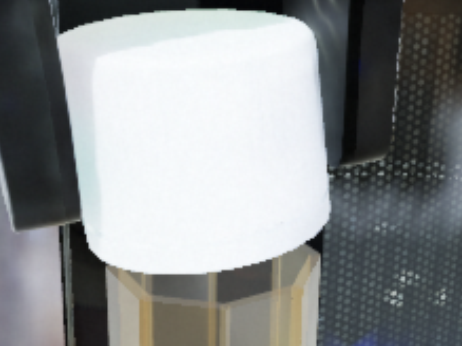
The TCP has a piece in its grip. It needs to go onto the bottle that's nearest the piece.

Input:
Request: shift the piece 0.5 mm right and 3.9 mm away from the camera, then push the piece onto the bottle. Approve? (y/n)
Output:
No. That move goes the wrong way. Swing the piece's tail end 6° right, pivoting on its lower end. Shift the piece 0.5 mm right and 3.9 mm toward the camera. Then slide it straight on.
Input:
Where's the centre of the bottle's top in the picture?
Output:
(217, 259)
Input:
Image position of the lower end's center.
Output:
(213, 219)
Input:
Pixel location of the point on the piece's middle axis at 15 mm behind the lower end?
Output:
(200, 107)
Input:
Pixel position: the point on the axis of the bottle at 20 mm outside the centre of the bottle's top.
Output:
(218, 107)
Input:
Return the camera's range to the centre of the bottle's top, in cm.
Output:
11.0 cm
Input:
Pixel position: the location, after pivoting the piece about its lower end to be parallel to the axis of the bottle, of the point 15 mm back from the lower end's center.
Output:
(213, 107)
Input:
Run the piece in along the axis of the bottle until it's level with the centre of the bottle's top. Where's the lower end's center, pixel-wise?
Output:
(213, 246)
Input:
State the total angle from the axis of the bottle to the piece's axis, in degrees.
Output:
6
